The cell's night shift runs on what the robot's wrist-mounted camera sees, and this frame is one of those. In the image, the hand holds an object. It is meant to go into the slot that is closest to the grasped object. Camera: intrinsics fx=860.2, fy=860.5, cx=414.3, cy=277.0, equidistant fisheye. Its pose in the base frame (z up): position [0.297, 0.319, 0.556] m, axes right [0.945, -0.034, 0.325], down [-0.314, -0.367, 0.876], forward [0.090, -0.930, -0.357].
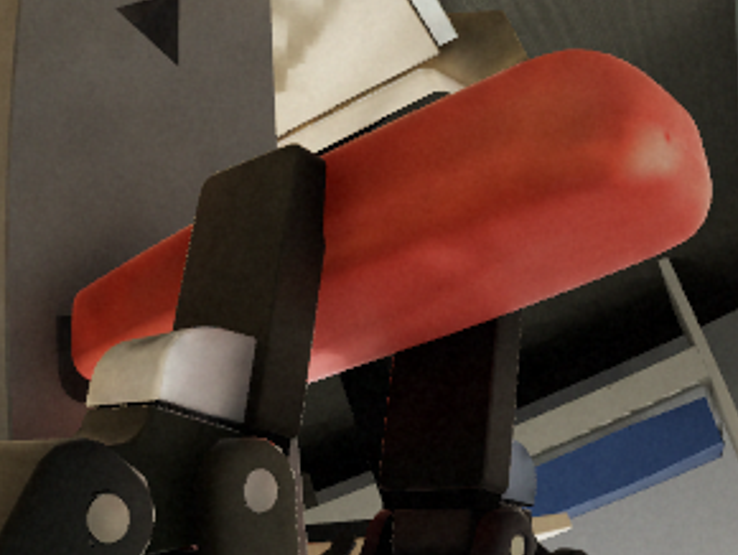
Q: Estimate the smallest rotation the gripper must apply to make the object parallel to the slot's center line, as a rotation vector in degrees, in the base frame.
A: [4, -5, 1]

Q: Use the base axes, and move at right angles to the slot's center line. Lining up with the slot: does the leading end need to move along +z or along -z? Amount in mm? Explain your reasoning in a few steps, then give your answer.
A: Move down in the image ≈ -0.2 mm, along [-0.09, -0.35, 0.93]
Move farther from the camera ≈ 0.1 mm, along [0.69, -0.70, -0.19]
z: -0.2 × 0.93 + 0.1 × -0.19 = -0.2 mm
Answer: -z, 0.2 mm

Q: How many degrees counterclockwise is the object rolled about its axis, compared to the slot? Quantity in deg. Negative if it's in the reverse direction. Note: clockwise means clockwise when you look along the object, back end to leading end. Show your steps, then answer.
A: Across its leading end, its midline runs from [168, 303] to [169, 398]
Matched to the slot, that would run from [163, 302] to [175, 399]
So it's rolled about 8° clockwise
Answer: -8

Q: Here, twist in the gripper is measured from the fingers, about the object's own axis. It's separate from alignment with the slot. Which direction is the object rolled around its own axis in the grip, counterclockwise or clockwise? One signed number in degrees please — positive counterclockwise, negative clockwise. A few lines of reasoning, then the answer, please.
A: Across its leading end, its midline runs from [168, 303] to [169, 398]
Square in the fingers, that would run from [173, 304] to [164, 397]
So it's rolled about 7° counterclockwise
Answer: 7

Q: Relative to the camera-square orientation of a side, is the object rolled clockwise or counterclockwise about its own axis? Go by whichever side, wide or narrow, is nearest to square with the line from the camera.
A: Clockwise

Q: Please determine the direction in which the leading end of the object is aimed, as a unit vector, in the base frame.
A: [-0.75, -0.63, -0.19]

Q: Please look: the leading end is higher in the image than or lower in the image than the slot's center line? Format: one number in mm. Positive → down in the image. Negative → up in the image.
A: 0.2

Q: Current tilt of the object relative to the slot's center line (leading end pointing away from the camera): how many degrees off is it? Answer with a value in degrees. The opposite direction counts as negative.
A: -2

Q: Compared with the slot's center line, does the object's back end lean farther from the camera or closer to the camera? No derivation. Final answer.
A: Farther

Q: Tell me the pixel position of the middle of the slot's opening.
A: [163, 350]

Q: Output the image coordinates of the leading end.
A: [169, 350]

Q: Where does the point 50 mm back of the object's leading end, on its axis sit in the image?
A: [350, 269]

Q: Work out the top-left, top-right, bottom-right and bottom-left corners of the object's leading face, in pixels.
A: [71, 279], [254, 322], [258, 411], [68, 382]

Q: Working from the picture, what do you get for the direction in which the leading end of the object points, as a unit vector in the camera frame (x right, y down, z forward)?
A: [-0.75, 0.30, 0.58]

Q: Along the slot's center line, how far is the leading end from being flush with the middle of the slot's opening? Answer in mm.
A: 2.0 mm

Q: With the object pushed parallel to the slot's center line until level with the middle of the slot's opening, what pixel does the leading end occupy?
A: [163, 351]
